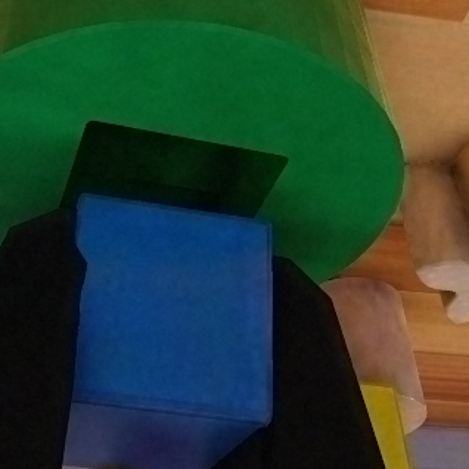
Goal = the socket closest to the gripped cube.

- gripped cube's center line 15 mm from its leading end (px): x=152, y=345
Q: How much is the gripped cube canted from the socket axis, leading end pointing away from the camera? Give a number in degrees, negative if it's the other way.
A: -4
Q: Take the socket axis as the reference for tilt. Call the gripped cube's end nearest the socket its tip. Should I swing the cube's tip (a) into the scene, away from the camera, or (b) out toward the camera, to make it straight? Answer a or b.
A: a
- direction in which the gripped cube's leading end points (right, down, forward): [0.06, -0.74, 0.67]
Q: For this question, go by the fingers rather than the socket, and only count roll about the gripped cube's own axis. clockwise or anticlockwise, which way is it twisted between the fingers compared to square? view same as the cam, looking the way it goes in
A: anticlockwise
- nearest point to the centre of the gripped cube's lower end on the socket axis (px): x=161, y=236
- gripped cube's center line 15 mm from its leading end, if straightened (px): x=160, y=342
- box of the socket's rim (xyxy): [46, 119, 290, 272]
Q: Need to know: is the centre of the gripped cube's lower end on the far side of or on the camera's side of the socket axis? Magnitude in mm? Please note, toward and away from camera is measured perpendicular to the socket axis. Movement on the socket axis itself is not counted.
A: 4.8 mm to the far side
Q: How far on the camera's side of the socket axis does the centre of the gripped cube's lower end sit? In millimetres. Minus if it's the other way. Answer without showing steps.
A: -4.8
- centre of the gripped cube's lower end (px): x=161, y=253
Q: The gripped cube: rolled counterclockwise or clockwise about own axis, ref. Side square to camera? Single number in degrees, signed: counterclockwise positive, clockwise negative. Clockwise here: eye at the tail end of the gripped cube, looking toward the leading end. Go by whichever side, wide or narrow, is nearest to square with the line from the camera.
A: -6
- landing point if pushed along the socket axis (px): x=161, y=221
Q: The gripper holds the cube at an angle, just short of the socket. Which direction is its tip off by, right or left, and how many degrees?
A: Right, 5 degrees
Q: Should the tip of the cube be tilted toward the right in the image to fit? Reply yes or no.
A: no
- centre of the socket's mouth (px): x=161, y=204
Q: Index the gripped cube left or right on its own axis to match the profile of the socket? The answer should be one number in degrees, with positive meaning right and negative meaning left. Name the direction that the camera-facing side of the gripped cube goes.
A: 7
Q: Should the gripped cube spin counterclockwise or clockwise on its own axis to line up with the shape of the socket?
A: clockwise
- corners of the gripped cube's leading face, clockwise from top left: x=80, y=188, x=273, y=218, x=228, y=307, x=65, y=283
